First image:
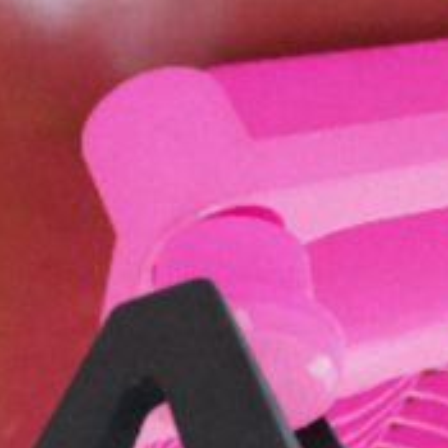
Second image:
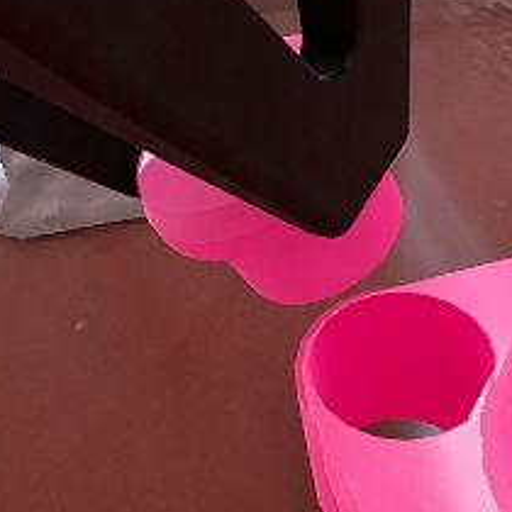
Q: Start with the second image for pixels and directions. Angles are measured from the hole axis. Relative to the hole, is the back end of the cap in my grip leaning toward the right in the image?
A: No
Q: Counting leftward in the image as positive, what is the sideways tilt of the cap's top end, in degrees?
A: 21°
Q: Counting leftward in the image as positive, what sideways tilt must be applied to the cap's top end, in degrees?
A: -21°
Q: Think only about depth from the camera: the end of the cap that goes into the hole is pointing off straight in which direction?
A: Away from the camera
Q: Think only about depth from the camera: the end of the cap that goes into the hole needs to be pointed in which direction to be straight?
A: Toward the camera
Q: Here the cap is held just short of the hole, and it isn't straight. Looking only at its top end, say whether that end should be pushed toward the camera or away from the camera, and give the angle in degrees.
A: Away from the camera, 8°
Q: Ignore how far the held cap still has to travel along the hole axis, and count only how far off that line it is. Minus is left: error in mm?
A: -10.0 mm
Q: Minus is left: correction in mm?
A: 10.0 mm
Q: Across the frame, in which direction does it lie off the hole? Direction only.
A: left
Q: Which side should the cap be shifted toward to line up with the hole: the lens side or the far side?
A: the lens side
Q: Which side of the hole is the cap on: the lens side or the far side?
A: the far side
